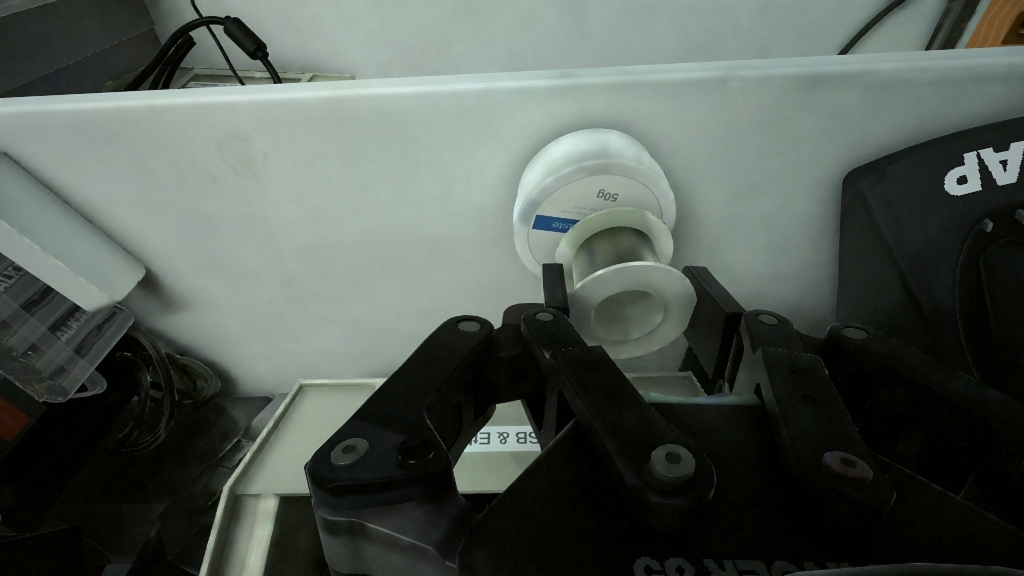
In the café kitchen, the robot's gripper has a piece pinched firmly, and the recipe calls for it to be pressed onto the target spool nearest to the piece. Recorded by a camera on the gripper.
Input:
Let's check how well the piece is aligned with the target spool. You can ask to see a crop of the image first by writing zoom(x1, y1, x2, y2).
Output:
zoom(410, 50, 790, 430)
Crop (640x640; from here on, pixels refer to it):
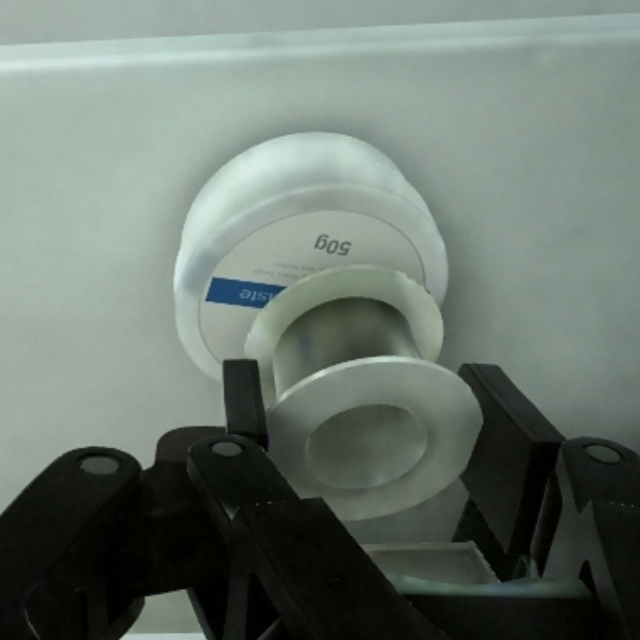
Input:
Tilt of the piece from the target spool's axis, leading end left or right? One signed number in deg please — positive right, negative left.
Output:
+1
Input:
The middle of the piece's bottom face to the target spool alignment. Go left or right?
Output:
left
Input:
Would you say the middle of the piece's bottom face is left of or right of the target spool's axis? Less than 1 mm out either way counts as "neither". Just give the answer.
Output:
right
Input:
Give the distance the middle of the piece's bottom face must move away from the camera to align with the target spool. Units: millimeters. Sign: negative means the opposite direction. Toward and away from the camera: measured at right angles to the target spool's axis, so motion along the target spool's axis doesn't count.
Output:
-11.5
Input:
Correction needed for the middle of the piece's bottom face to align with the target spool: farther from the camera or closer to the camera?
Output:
closer
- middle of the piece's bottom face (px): (340, 347)
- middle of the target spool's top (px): (309, 306)
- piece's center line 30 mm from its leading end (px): (362, 442)
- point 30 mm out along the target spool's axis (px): (328, 398)
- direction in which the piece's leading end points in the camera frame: [0.02, -0.67, 0.74]
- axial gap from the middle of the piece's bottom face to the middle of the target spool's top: 2.1 mm
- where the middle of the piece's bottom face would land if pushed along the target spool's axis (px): (339, 342)
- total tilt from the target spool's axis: 1°
